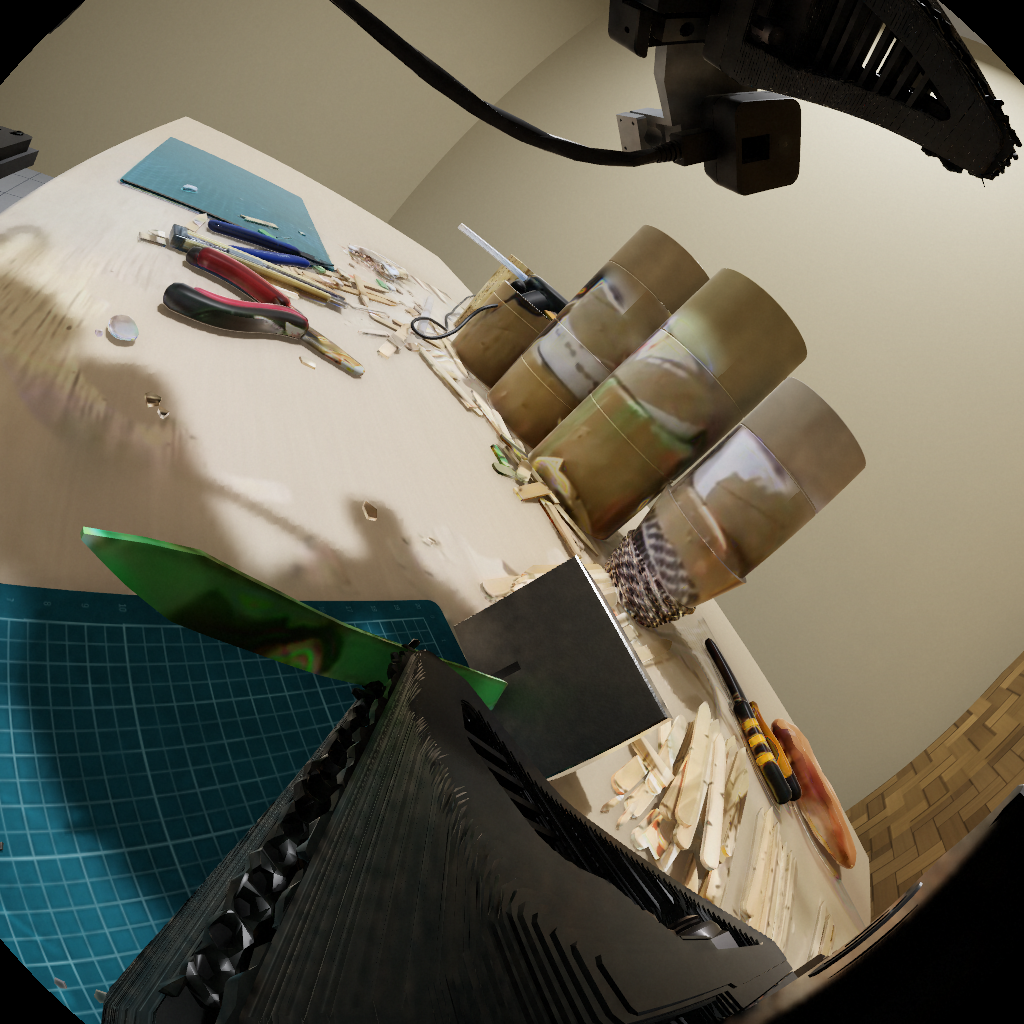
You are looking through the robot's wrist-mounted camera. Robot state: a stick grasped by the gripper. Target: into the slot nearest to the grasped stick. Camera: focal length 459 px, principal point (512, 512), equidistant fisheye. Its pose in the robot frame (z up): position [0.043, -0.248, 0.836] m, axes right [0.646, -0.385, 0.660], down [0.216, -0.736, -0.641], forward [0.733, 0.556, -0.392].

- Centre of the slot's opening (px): (504, 672)
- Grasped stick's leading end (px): (498, 695)
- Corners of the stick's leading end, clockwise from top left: (503, 680), (508, 683), (492, 710), (487, 707)
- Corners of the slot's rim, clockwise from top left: (487, 676), (517, 660), (521, 669), (490, 684)
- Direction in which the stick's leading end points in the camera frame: [0.35, 0.45, 0.82]
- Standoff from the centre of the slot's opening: 2 mm
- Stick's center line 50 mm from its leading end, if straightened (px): (397, 672)
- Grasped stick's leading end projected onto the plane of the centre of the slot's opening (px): (500, 695)
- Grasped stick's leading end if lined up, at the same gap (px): (502, 672)
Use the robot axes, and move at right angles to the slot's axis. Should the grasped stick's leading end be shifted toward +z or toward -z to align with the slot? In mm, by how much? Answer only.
+z, 4 mm
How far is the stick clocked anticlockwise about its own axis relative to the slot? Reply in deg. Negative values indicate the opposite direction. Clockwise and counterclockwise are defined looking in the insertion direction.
+33
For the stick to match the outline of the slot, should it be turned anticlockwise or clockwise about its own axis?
Clockwise
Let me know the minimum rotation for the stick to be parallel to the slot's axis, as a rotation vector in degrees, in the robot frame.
[0, -1, 1]
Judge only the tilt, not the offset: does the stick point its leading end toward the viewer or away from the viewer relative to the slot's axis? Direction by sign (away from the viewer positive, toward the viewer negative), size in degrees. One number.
0
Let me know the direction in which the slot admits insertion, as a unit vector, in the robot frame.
[0.93, 0.00, -0.36]
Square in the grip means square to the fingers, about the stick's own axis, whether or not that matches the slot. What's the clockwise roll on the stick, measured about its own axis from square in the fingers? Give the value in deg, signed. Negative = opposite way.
-24
